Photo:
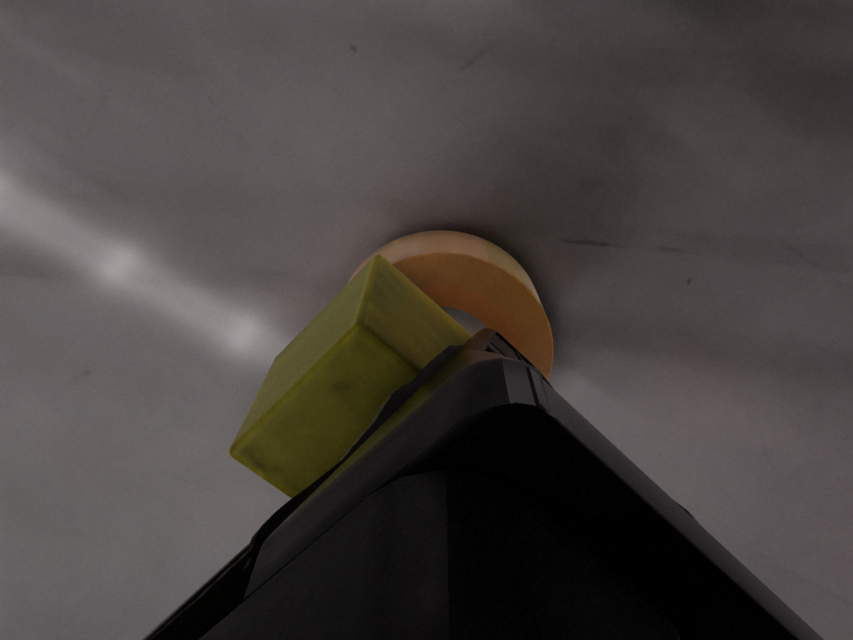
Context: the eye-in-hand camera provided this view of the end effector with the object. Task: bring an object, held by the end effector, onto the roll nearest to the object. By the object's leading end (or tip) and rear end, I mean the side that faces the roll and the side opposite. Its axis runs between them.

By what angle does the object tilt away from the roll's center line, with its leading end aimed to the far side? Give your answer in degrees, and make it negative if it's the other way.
+1
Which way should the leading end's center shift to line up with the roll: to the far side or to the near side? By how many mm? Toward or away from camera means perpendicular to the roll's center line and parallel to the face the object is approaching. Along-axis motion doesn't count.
far side, 2.8 mm
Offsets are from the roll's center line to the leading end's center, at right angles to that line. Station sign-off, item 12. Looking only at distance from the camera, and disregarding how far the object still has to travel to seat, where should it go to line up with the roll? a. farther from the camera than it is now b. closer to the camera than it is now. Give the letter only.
a
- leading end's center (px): [438, 401]
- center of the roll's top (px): [440, 359]
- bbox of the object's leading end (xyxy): [272, 250, 593, 523]
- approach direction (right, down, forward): [0.00, -0.44, 0.90]
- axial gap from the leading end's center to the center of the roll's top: 21.4 mm
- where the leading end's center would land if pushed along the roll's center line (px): [436, 348]
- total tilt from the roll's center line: 1°
